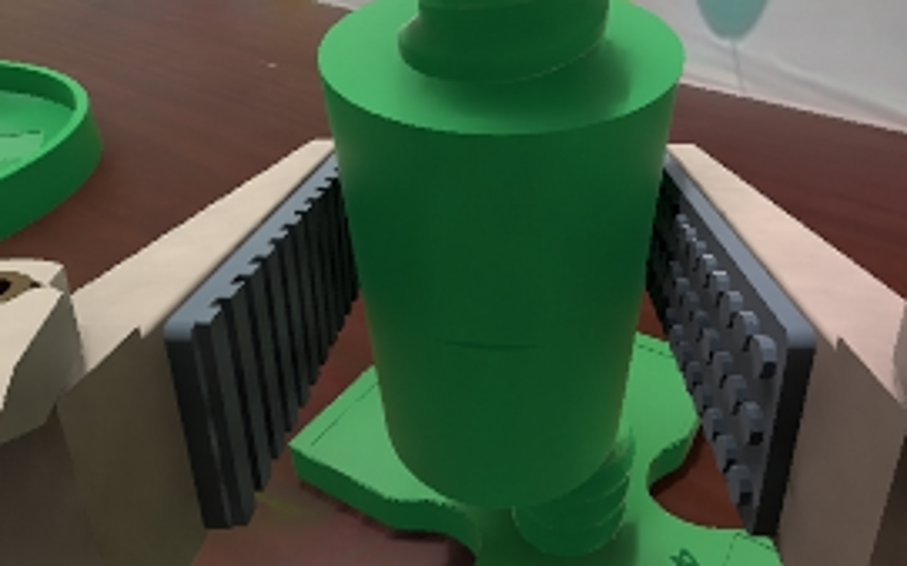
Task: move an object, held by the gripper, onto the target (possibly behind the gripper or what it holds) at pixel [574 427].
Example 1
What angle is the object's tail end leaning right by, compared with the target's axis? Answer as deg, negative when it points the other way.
0
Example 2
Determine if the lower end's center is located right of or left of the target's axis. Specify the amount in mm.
left, 14 mm
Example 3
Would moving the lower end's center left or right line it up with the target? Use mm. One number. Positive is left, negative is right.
-14
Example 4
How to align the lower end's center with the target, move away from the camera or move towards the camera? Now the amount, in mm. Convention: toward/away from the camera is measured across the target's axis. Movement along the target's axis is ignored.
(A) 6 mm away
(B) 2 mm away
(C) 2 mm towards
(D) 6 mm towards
A
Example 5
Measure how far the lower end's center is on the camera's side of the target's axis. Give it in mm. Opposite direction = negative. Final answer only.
6
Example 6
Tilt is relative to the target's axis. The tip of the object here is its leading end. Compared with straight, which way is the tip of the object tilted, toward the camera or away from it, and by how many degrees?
Away from the camera, 7°
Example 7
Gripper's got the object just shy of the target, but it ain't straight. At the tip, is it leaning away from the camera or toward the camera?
Away
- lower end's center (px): (503, 401)
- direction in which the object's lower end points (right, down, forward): [0.00, 0.75, 0.66]
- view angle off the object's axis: 38 degrees
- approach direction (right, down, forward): [-0.02, 0.83, 0.56]
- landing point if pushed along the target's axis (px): (502, 445)
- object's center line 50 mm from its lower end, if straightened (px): (507, 144)
